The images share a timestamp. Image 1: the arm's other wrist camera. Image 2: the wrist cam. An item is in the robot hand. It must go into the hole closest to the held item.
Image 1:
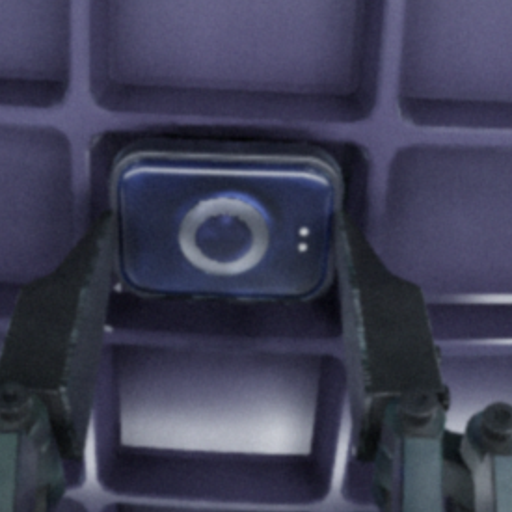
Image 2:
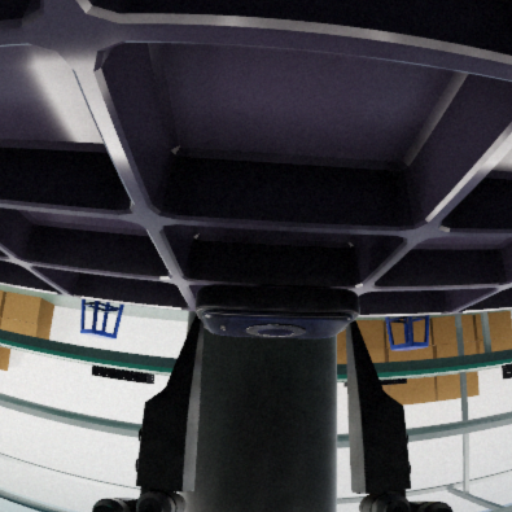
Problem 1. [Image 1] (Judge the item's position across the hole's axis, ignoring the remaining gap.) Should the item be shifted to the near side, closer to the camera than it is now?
No

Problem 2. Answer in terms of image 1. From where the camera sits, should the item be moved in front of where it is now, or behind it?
behind

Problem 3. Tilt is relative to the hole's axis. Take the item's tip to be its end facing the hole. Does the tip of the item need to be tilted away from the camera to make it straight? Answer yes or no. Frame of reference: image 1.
yes

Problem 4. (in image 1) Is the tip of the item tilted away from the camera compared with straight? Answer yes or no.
no

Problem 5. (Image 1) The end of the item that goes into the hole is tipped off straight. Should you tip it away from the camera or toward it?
away
